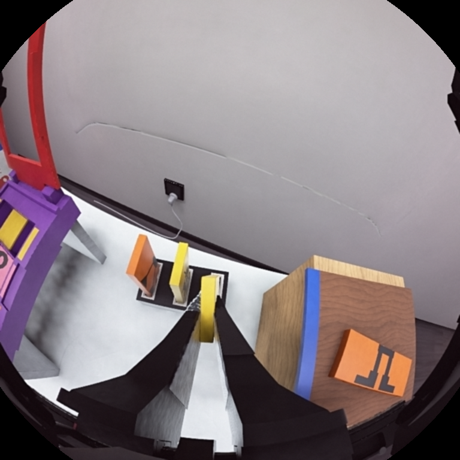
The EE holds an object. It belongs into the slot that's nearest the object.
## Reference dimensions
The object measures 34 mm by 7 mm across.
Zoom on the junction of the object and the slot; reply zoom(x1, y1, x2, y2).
zoom(130, 180, 320, 370)
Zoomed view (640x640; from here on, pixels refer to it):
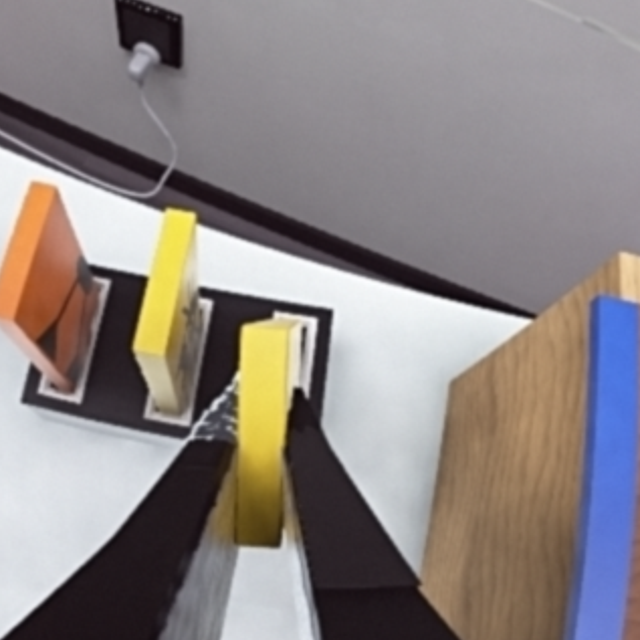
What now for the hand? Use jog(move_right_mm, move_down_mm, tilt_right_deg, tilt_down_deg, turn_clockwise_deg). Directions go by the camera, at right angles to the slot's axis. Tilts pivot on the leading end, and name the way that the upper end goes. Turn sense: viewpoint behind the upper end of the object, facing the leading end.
jog(1.7, -4.0, 8, -20, 5)
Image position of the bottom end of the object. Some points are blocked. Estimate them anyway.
(287, 377)
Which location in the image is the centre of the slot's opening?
(287, 376)
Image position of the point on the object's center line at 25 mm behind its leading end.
(282, 387)
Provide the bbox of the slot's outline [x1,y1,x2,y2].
[262, 317, 311, 438]
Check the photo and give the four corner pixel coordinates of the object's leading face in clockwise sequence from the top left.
(277, 317), (302, 319), (297, 435), (272, 434)
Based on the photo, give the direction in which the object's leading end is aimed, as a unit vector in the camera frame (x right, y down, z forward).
[-0.03, 0.22, 0.98]
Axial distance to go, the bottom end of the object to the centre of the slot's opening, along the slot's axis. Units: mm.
Hard to tell when looking along the axis: about 0 to 21 mm. A side view would help.
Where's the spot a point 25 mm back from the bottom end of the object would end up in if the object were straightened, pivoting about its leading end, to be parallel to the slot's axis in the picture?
(297, 354)
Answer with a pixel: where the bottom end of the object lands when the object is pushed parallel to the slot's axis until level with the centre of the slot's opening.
(281, 388)
